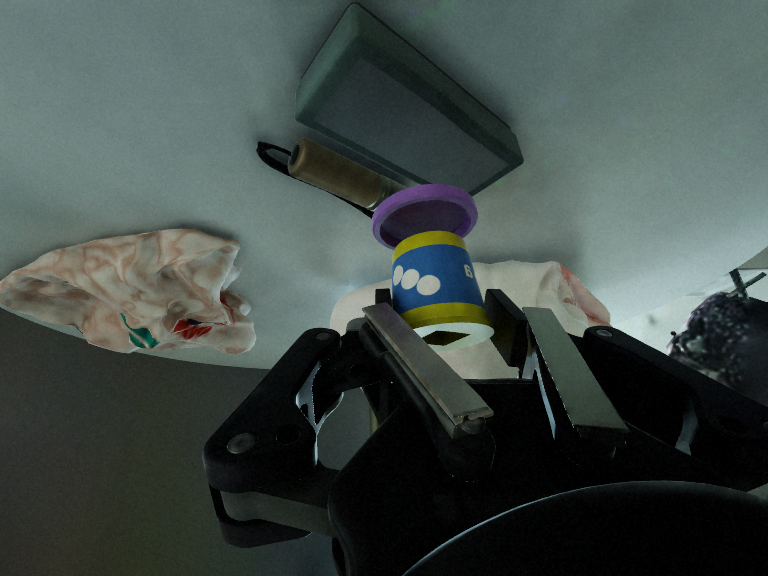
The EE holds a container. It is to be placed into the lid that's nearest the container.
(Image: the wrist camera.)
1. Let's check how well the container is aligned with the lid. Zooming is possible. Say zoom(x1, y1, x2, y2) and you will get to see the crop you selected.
zoom(300, 160, 530, 390)
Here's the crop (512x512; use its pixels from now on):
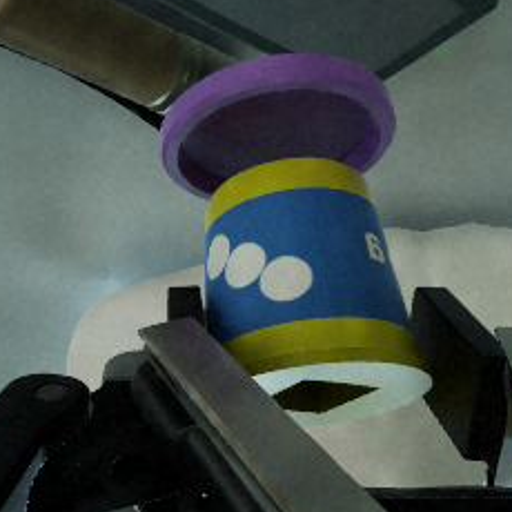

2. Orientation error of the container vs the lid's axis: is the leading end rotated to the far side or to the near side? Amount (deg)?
2° to the far side

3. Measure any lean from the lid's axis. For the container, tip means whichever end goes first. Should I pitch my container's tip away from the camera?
No.

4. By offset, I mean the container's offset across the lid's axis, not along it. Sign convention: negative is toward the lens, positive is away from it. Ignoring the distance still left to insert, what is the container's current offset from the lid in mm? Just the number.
13.2

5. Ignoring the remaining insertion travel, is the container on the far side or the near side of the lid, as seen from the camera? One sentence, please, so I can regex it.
It is on the far side.

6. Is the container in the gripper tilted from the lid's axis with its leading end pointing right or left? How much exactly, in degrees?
1° left

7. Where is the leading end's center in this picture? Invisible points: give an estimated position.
(286, 202)

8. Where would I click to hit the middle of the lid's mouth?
(277, 151)

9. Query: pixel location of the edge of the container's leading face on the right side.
(369, 189)

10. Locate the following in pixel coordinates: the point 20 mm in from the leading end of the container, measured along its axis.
(297, 279)

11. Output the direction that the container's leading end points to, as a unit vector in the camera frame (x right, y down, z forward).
[-0.06, -0.91, 0.42]

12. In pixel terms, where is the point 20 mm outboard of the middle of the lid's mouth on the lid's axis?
(287, 233)

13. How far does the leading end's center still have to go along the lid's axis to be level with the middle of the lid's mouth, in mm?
5.7 mm

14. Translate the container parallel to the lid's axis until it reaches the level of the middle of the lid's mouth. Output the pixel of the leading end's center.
(283, 180)

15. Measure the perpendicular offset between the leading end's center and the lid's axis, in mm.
13.2
